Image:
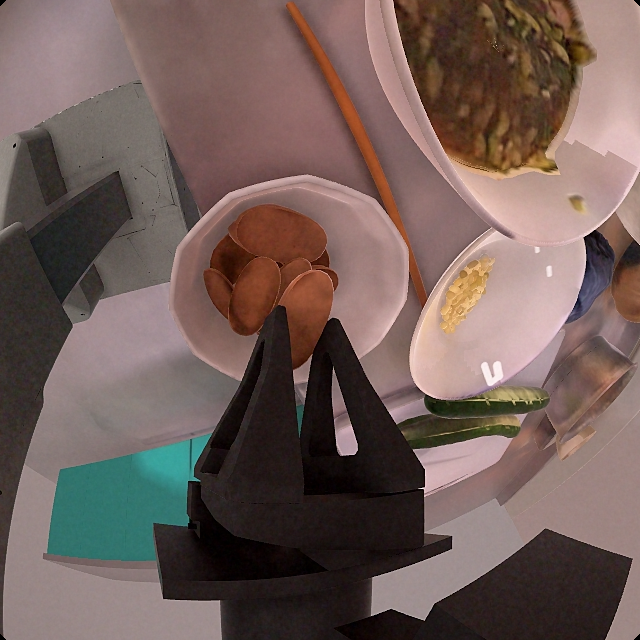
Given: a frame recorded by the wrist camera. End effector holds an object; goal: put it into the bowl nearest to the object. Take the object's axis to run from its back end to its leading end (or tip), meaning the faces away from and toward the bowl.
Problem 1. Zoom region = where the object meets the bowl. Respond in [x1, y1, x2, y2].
[50, 10, 420, 380]
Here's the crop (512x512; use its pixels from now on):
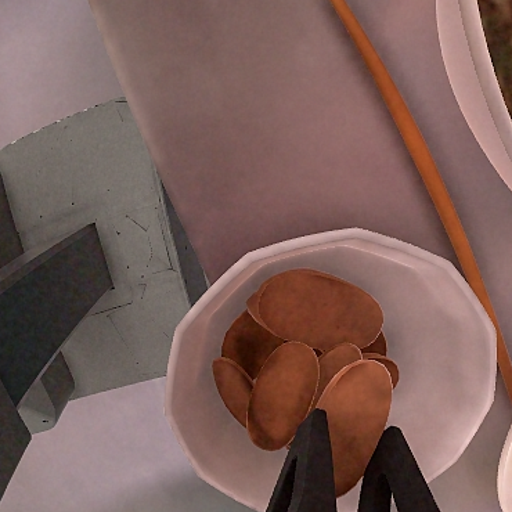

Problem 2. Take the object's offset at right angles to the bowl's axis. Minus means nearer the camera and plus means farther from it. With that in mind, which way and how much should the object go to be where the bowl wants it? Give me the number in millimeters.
-6.7 mm

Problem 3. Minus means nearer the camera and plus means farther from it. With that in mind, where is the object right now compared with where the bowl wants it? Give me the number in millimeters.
+6.7 mm

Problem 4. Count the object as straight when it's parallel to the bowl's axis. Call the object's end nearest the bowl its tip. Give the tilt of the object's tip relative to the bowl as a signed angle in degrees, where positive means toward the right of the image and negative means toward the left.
-7°

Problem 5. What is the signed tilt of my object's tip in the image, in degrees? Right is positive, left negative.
-7°

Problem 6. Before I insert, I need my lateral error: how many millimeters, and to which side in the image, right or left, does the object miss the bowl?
1.7 mm, left

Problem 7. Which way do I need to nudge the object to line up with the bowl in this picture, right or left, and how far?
Right, 1.7 mm

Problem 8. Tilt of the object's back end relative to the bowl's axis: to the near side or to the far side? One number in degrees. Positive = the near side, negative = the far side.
10

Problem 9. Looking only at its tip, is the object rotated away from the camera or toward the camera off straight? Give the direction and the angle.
Away from the camera, 10°
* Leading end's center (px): (341, 433)
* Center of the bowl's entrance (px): (339, 406)
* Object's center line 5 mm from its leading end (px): (345, 440)
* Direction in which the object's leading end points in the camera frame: [-0.31, -0.43, 0.85]
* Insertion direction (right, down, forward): [-0.23, -0.61, 0.76]
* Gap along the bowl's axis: 5.7 mm
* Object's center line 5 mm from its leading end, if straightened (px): (344, 443)
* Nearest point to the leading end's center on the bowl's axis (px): (342, 416)
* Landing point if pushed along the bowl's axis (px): (339, 423)
